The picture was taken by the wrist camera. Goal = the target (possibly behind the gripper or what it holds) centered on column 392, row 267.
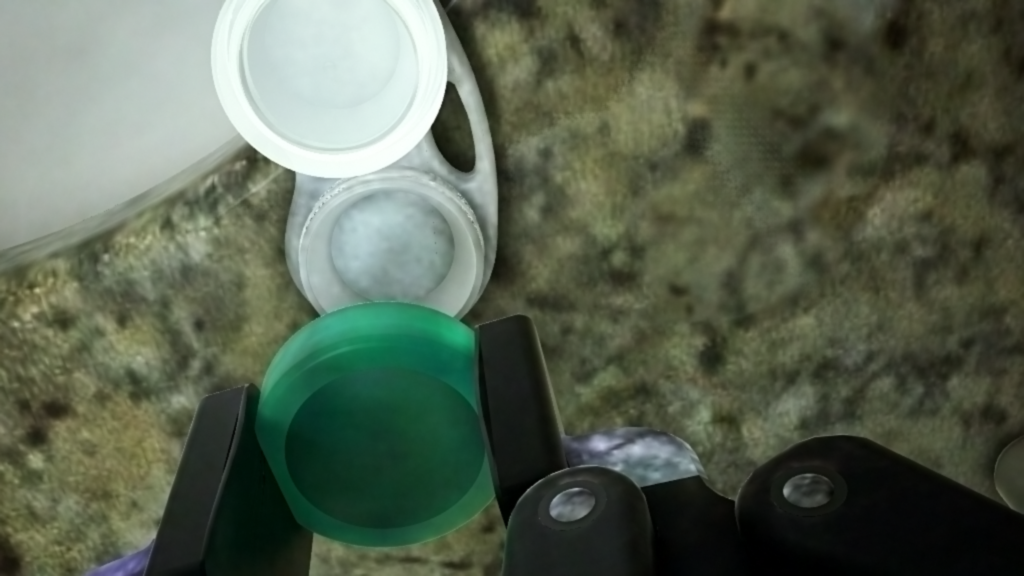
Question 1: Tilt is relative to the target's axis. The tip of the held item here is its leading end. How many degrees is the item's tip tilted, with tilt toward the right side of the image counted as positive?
-2°

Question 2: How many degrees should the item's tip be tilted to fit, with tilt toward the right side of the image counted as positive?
2°

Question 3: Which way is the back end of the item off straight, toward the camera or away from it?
Away from the camera, by 3°.

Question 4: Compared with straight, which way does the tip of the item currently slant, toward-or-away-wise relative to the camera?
Toward the camera

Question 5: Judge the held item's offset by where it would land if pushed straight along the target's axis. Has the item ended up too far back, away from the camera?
Yes

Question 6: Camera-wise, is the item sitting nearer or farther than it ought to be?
farther
